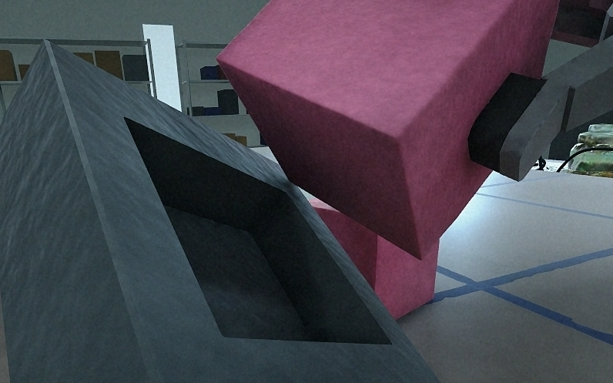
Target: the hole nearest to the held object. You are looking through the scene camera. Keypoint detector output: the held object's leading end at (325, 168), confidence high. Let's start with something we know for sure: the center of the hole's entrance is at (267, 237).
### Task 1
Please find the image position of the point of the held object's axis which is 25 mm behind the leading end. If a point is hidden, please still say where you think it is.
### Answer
(379, 104)
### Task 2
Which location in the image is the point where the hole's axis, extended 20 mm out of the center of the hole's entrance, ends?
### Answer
(321, 179)
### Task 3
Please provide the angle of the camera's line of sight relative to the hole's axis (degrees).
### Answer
68
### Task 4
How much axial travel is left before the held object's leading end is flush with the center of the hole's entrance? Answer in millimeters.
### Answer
18.6 mm
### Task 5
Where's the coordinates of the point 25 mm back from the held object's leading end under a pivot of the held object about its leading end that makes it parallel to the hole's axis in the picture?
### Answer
(390, 97)
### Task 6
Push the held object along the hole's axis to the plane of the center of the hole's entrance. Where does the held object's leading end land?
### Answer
(282, 214)
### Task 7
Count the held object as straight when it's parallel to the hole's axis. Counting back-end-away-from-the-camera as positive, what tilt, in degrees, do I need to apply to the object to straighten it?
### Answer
-28 degrees
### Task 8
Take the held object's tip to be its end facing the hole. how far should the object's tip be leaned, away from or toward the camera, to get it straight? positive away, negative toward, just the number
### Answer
+28°
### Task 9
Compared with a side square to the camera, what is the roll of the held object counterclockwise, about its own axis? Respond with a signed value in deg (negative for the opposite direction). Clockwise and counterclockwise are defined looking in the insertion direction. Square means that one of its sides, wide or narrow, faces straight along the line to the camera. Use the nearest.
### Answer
-35
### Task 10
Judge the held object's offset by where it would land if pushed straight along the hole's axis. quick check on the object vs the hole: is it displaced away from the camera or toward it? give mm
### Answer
away from the camera, 22.6 mm
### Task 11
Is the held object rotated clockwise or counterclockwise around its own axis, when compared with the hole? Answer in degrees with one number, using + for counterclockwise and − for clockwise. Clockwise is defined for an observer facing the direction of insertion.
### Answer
3
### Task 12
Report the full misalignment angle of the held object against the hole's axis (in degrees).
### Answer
28
